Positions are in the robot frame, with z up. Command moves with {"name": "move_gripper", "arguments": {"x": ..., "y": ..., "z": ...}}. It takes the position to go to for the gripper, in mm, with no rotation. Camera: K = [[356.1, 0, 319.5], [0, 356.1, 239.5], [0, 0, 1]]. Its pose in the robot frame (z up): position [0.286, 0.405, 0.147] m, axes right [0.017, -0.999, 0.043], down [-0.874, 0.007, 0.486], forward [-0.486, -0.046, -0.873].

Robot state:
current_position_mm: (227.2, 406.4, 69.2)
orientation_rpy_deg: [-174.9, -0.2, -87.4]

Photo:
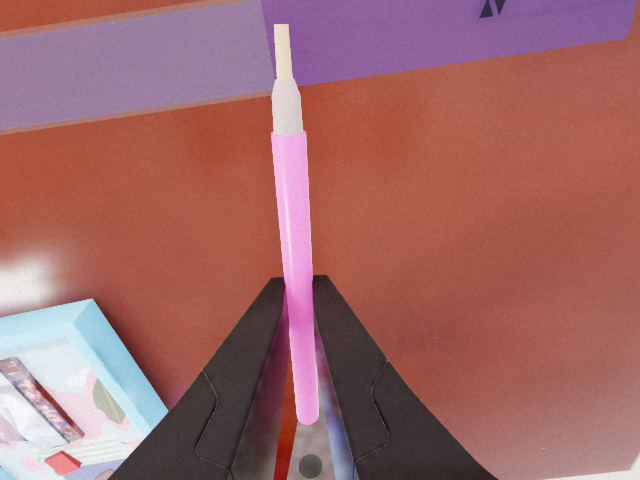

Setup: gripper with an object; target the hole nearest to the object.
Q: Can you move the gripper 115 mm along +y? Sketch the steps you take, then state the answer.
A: Now at (227.2, 406.4, 69.2)
Move by (0.0, 115.0, 0.0)
x: 227.2 + 0.0 = 227.2
y: 406.4 + 115.0 = 521.4
z: 69.2 + 0.0 = 69.2
Answer: {"name": "move_gripper", "arguments": {"x": 227.2, "y": 521.4, "z": 69.2}}
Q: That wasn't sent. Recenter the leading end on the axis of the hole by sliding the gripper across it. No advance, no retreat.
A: {"name": "move_gripper", "arguments": {"x": 227.2, "y": 406.2, "z": 71.8}}
